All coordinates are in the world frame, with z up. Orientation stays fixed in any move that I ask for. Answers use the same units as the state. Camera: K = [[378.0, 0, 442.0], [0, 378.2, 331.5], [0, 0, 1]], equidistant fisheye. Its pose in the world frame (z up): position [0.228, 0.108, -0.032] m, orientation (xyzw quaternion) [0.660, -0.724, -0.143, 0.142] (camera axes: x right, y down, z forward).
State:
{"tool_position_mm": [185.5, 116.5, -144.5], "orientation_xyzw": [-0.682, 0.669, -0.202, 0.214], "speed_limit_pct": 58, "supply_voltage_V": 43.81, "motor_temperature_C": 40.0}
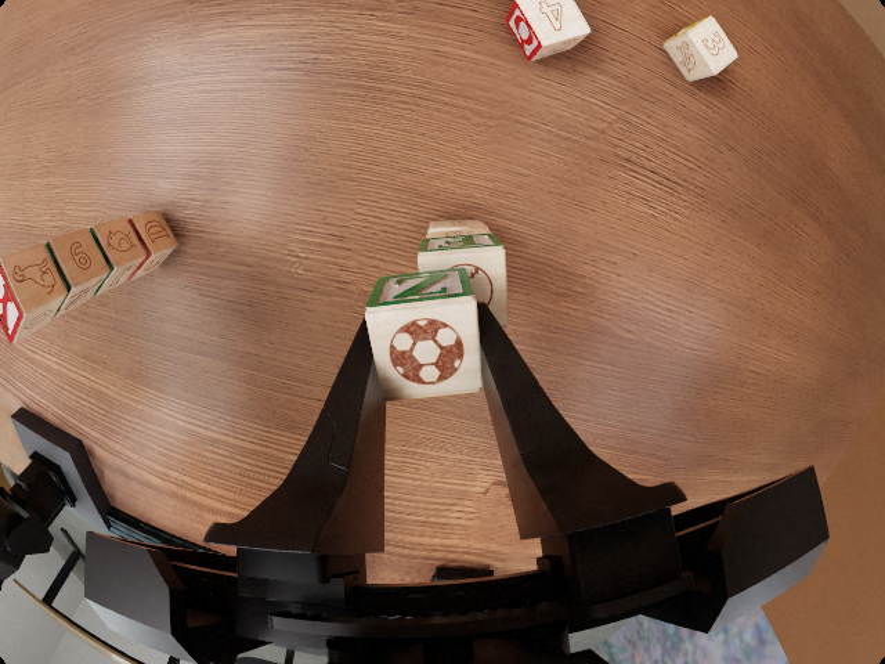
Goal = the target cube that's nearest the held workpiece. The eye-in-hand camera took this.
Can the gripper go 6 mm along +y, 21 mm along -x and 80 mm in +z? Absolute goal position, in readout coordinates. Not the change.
[164.5, 122.5, -64.5]
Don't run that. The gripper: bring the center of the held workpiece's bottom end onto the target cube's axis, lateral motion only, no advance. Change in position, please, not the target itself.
[6.2, -13.3, 0.0]
